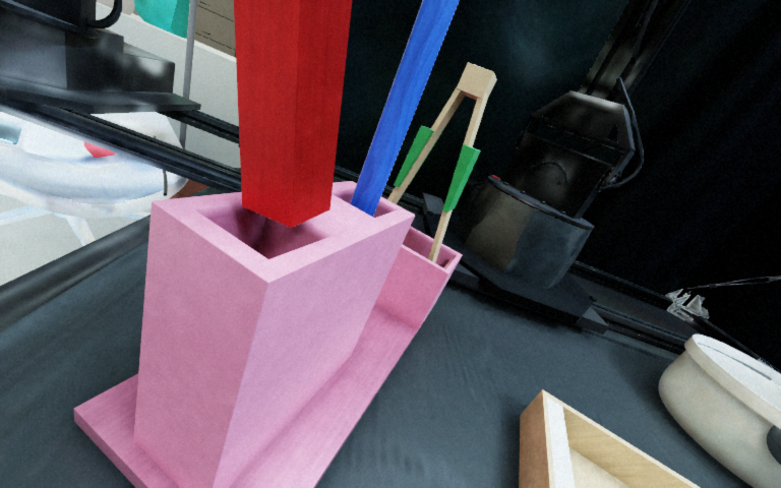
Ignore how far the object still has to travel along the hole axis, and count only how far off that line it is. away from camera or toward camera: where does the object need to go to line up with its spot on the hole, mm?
toward camera, 1.4 mm

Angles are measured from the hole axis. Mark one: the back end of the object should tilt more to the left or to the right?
right

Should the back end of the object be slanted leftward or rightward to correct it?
It should be slanted rightward.

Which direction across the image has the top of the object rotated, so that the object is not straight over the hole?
Left

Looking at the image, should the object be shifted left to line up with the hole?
Yes

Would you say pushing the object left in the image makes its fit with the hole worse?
No

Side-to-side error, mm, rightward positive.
3.4 mm
